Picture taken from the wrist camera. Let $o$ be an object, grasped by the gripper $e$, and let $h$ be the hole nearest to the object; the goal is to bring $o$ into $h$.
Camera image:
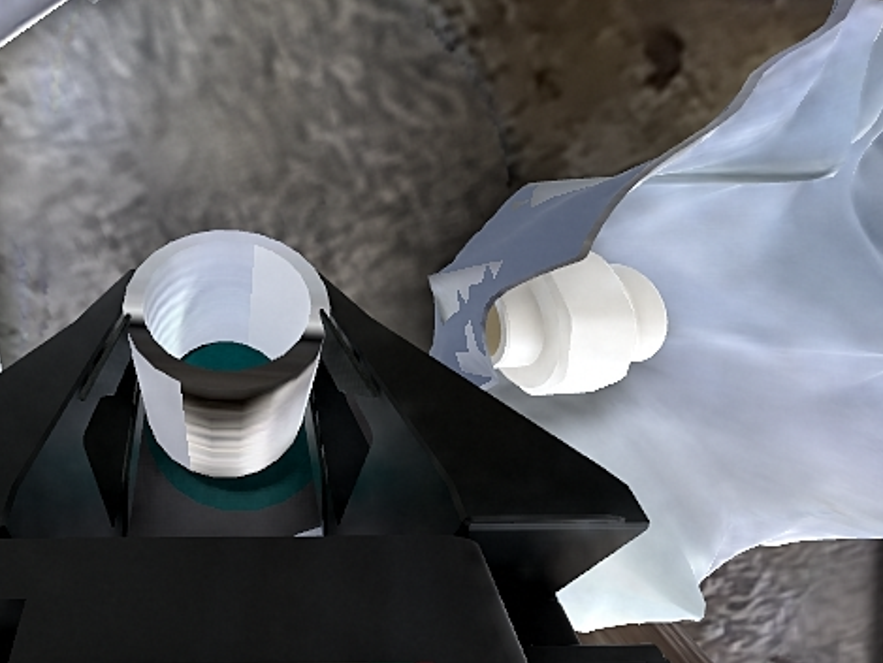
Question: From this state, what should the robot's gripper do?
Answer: Swing the object's tail end 3° left, pivoting on its leading end. Shift the object 3.6 mm right. Then push it straight in.

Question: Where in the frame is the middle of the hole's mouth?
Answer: (238, 405)

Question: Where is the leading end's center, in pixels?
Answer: (225, 394)

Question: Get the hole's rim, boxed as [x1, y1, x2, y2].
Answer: [159, 339, 319, 491]

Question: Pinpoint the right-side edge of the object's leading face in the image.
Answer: (302, 390)

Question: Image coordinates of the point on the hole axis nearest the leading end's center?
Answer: (237, 394)

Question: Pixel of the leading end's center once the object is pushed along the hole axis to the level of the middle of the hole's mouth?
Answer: (226, 405)
